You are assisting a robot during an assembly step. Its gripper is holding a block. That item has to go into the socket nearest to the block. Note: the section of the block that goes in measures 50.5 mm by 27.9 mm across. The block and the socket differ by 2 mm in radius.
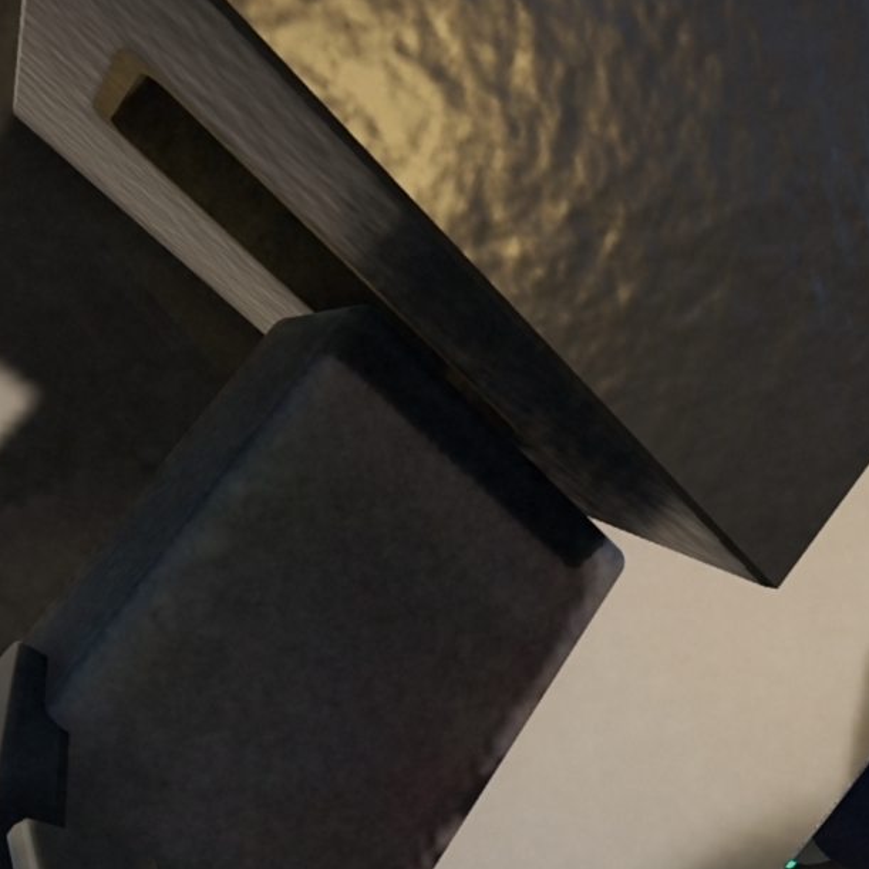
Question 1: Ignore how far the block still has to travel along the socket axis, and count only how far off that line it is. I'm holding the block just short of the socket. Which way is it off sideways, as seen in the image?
Right.
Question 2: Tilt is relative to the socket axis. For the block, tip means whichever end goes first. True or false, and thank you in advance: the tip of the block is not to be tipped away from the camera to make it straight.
True
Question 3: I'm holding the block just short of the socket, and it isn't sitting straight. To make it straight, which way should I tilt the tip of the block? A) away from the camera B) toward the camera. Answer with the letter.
B
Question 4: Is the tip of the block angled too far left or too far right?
Too far left
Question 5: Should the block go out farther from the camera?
No
